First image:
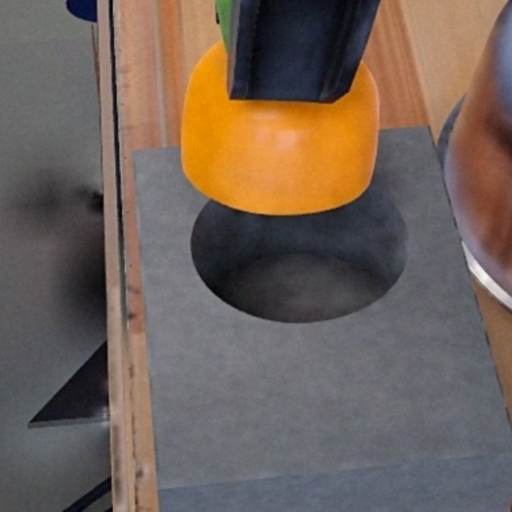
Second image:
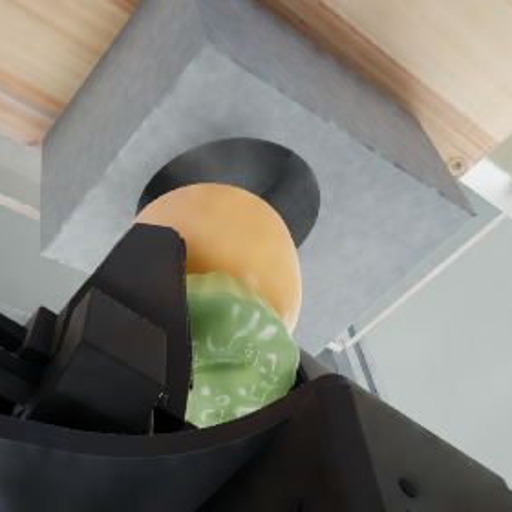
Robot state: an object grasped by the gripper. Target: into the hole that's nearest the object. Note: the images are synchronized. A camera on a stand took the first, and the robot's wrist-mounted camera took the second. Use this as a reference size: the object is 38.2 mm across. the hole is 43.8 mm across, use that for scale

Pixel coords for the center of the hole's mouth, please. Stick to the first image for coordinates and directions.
[300, 241]

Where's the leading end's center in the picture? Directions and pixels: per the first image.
[276, 170]

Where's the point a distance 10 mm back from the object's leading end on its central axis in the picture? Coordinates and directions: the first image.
[280, 125]

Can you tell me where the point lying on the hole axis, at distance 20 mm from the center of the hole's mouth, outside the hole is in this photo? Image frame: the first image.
[300, 169]

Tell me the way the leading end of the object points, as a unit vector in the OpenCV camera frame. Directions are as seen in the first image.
[-0.09, 0.90, 0.43]

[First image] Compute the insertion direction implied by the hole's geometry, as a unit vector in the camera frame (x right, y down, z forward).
[-0.01, 0.75, 0.66]

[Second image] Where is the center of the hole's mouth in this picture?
[229, 216]

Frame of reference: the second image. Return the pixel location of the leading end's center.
[208, 260]

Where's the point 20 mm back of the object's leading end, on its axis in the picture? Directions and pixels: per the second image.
[209, 310]

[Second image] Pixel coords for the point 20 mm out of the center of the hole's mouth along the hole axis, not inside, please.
[245, 276]

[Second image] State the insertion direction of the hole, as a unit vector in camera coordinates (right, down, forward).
[-0.17, -0.67, 0.72]

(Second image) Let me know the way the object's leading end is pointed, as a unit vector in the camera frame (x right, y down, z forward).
[-0.03, -0.48, 0.88]

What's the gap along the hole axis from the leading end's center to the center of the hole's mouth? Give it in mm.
14.3 mm

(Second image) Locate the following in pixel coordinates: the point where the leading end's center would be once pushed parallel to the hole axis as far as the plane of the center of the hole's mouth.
[199, 217]

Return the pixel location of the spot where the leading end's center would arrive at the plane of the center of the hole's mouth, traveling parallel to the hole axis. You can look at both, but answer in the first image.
[276, 221]

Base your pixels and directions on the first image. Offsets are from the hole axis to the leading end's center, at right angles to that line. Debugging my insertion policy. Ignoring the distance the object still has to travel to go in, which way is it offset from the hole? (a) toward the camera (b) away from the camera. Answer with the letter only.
b

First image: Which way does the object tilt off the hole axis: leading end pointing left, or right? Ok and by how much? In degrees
5° left

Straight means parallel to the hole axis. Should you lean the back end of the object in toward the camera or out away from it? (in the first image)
toward

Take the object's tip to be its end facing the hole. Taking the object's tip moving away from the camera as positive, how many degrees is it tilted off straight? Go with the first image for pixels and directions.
-16°

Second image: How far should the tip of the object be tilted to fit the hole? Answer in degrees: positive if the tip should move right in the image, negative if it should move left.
-5°

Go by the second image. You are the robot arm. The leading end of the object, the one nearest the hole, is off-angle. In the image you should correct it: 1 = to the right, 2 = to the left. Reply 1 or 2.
2
